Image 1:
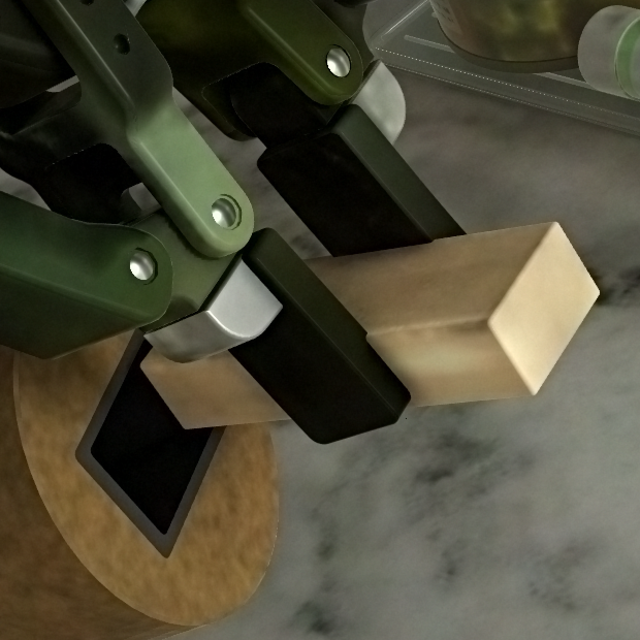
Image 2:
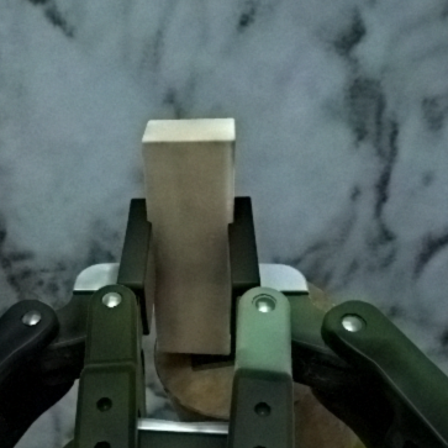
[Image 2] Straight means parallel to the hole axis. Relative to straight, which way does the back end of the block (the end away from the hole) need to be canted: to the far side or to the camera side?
Camera side
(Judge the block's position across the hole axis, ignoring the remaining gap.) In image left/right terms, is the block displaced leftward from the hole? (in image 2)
Yes
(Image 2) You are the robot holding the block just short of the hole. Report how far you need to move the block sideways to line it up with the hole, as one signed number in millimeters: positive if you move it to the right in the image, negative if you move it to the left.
+16 mm
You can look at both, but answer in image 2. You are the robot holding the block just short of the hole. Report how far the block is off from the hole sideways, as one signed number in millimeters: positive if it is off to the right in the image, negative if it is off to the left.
-16 mm
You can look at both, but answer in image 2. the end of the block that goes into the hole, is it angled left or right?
left
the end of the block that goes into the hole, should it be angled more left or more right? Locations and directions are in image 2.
right
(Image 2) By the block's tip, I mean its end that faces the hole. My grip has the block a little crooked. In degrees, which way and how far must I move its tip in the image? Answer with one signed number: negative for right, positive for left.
-15°
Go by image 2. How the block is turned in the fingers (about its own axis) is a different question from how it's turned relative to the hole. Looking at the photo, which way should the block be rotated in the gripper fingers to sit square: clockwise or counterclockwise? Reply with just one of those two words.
counterclockwise
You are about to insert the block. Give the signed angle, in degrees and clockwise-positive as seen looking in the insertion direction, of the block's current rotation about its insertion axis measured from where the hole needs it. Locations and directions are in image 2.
+2°
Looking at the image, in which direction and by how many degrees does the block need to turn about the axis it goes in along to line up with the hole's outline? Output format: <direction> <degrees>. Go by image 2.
counterclockwise 2
